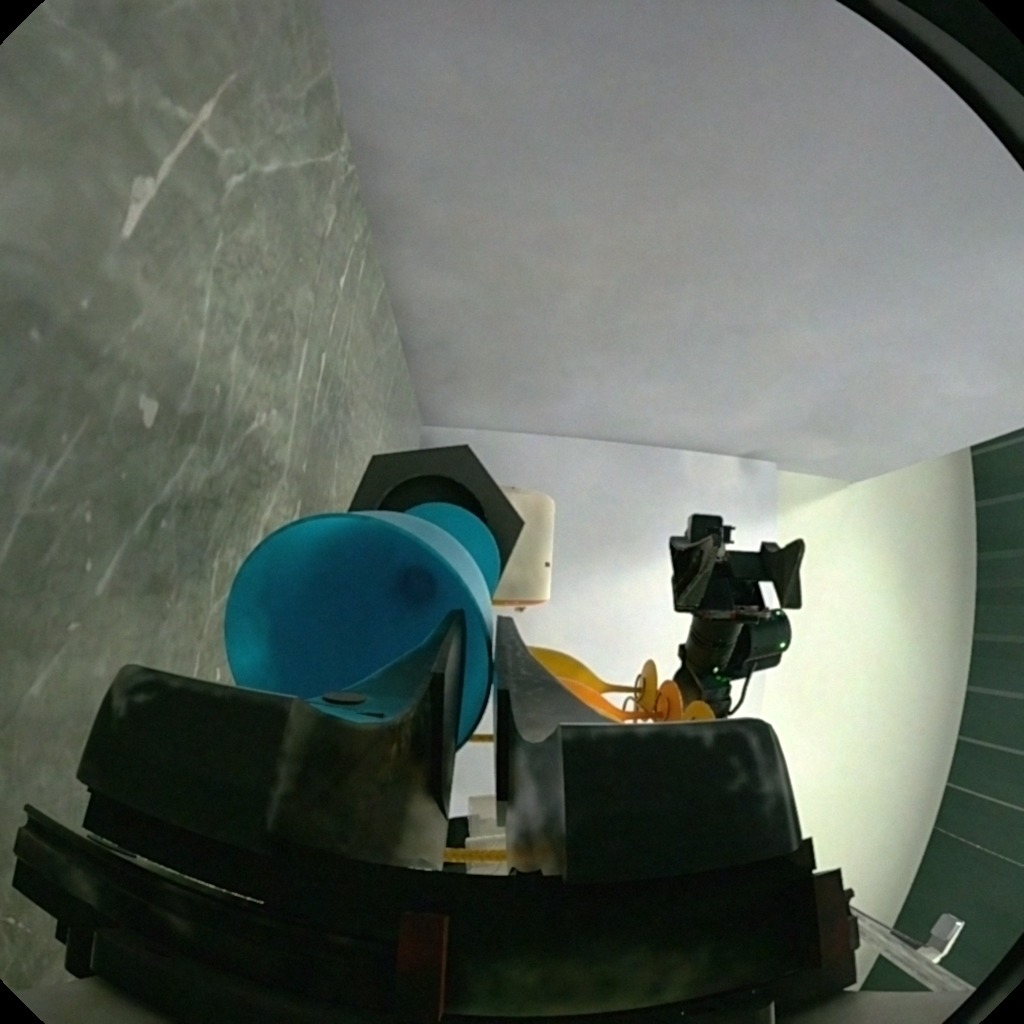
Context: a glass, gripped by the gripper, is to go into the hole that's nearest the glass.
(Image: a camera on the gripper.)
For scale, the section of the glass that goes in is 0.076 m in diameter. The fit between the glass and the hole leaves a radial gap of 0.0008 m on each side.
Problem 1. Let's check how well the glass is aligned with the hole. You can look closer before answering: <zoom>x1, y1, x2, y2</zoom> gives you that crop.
<zoom>280, 410, 610, 740</zoom>
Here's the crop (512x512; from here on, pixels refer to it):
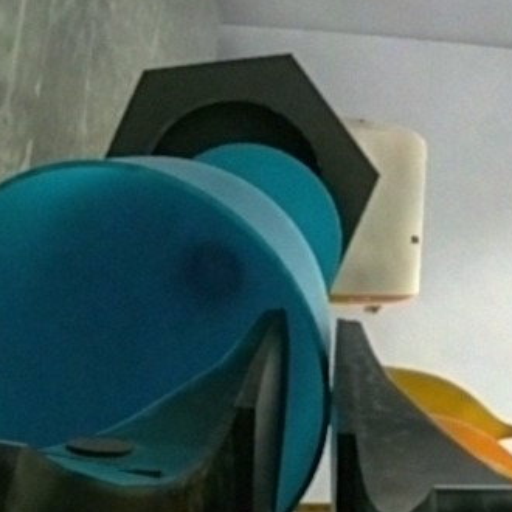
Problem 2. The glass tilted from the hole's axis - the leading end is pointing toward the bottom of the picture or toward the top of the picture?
up
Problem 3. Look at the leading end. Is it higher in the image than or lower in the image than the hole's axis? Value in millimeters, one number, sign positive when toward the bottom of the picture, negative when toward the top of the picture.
19.1
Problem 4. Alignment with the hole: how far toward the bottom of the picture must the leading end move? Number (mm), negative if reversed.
-19.1
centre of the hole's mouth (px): (228, 191)
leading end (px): (245, 239)
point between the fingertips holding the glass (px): (311, 303)
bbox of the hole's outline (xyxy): [137, 98, 322, 284]
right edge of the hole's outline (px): (323, 191)
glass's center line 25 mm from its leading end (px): (233, 251)
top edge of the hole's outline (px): (229, 97)
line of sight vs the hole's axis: 6°
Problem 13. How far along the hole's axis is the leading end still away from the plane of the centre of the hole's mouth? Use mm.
Hard to tell from nearly end-on: roughly 0 to 20 mm. A look from the side would settle it.
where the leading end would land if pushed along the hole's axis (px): (247, 238)
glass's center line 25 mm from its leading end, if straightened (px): (239, 244)
